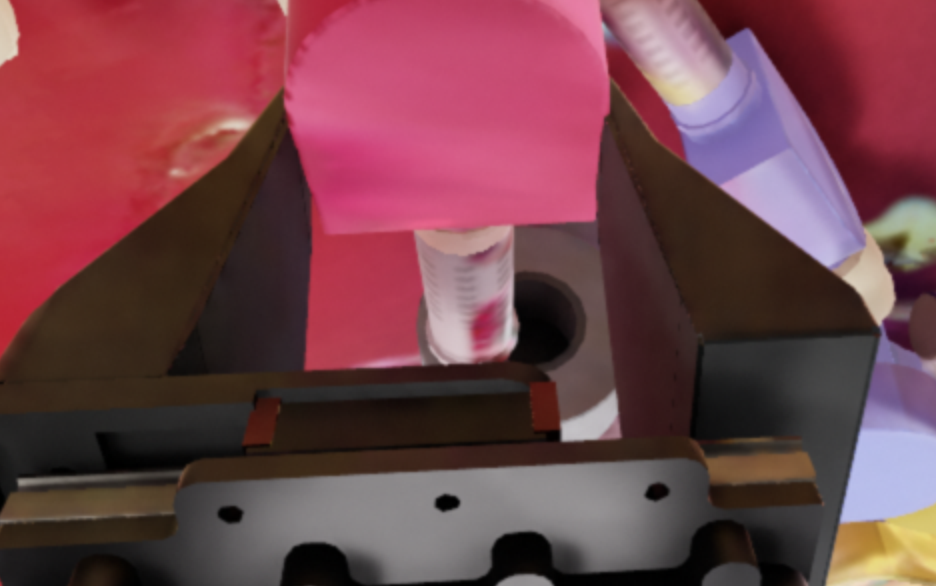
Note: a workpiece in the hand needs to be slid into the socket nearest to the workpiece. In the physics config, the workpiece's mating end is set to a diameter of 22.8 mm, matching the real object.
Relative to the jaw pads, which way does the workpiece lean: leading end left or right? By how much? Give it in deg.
0°

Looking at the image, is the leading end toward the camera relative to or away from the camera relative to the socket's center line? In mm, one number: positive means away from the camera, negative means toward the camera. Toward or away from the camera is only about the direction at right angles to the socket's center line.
-3
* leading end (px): (472, 331)
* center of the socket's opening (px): (529, 321)
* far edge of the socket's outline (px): (528, 279)
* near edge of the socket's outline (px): (530, 365)
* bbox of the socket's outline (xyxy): [482, 280, 576, 364]
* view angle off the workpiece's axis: 25°
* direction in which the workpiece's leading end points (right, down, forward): [-0.04, 0.43, 0.90]
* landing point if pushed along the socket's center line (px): (472, 334)
